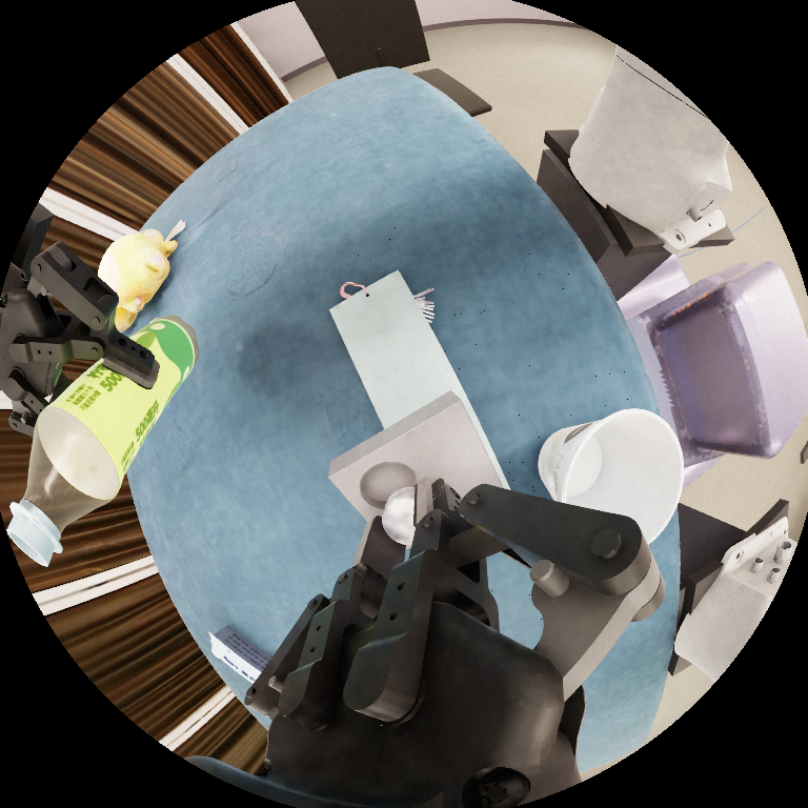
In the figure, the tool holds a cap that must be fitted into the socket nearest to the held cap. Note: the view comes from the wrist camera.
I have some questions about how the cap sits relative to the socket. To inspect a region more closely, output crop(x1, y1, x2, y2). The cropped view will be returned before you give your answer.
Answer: crop(310, 430, 480, 600)
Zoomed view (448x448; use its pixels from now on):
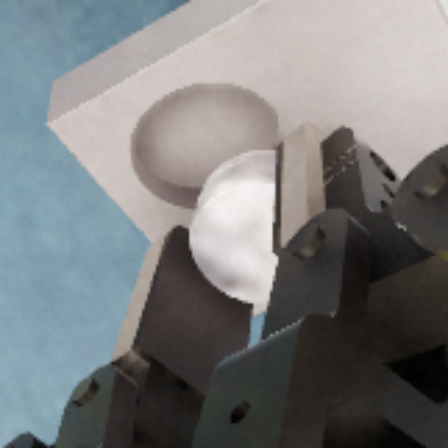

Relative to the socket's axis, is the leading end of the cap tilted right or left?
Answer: Right

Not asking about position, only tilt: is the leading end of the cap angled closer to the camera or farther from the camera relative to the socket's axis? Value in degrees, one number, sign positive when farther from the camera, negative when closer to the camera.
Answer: 16

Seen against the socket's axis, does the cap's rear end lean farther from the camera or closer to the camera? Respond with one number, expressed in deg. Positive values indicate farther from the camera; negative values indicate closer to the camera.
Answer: -16

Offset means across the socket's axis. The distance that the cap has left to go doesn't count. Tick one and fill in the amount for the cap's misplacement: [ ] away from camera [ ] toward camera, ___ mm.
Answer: Away from camera, 11 mm

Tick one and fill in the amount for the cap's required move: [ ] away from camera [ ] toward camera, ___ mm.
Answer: Toward camera, 11 mm

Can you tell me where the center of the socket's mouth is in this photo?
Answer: [208, 149]

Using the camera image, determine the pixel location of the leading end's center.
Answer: [270, 215]

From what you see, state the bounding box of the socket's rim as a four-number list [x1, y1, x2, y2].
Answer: [130, 83, 285, 209]

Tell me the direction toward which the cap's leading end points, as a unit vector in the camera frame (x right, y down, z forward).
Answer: [0.14, -0.11, 0.98]

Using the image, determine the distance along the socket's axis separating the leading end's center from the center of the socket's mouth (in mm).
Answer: 10 mm

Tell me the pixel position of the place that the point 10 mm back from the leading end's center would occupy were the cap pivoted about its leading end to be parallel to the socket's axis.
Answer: [280, 250]

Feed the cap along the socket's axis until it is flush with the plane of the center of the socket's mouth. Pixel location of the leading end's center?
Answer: [261, 183]
